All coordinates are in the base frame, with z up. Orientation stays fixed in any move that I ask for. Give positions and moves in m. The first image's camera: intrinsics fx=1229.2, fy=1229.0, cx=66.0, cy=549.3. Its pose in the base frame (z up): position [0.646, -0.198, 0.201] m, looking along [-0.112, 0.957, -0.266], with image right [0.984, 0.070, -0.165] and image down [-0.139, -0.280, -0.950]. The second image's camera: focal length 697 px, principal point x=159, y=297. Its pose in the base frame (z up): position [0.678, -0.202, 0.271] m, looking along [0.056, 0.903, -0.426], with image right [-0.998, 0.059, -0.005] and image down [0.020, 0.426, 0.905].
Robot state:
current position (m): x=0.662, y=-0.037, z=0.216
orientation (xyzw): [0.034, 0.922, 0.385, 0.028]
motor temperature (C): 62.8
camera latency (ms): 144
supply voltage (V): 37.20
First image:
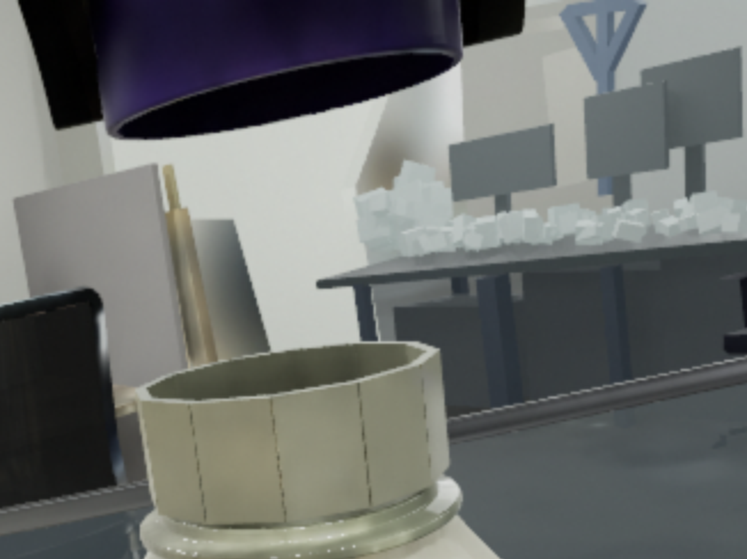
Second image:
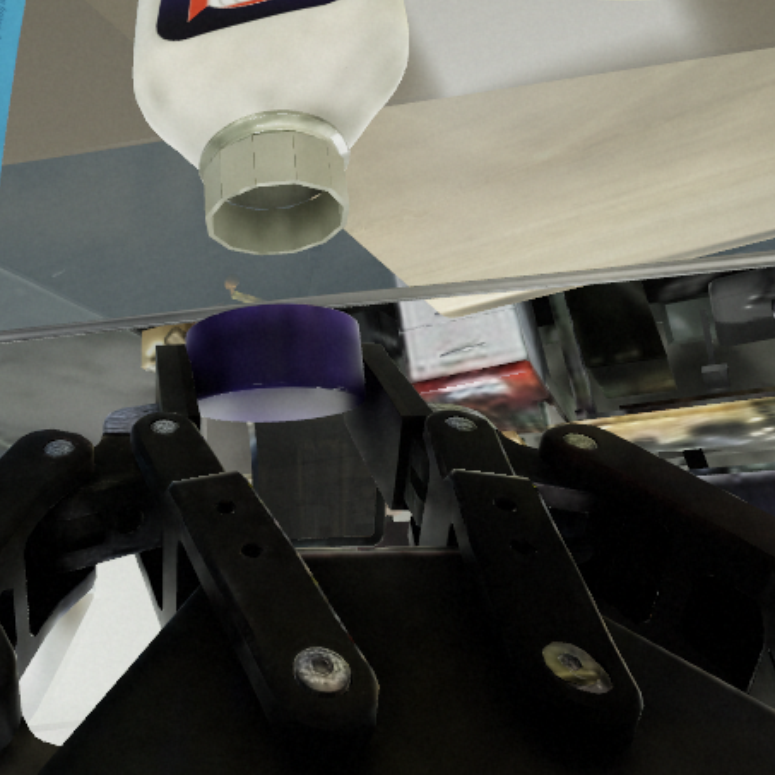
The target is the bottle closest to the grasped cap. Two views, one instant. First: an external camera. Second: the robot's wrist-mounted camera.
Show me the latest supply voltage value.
37.20 V
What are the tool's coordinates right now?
x=0.662, y=-0.037, z=0.216
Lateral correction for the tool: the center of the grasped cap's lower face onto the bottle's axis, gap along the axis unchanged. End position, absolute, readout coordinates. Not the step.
x=0.658, y=-0.037, z=0.216
